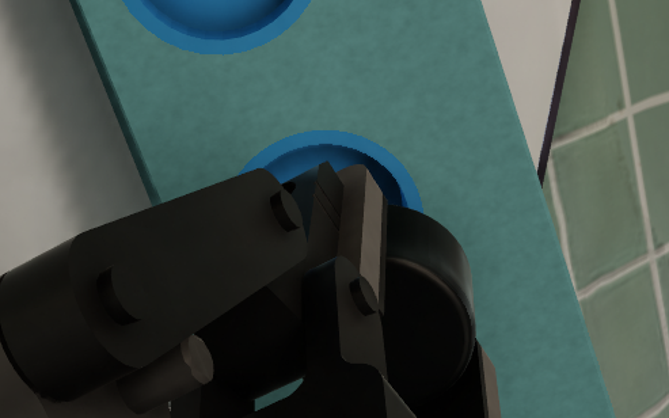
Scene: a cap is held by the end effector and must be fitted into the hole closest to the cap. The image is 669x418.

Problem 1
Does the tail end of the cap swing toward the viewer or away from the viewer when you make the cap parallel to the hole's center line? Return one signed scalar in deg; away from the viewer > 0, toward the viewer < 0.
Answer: -9
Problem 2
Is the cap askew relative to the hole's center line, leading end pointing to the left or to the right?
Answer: Right
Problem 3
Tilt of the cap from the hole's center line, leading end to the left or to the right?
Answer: Right
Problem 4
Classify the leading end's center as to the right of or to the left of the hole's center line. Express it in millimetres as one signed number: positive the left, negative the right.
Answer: -7
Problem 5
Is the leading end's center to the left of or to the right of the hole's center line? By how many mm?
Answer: 7 mm right
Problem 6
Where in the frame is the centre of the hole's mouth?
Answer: [322, 229]
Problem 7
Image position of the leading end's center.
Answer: [379, 283]
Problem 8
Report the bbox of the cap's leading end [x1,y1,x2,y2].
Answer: [288, 203, 471, 358]
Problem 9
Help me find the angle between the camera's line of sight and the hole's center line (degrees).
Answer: 19
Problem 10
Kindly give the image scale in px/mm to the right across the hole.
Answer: 5.2
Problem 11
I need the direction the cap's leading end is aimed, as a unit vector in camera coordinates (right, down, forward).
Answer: [0.05, -0.43, 0.90]
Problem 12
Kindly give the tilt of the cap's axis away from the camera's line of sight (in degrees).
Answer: 32
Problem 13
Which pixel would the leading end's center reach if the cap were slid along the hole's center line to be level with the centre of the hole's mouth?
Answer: [358, 225]
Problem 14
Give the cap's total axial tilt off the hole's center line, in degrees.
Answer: 14
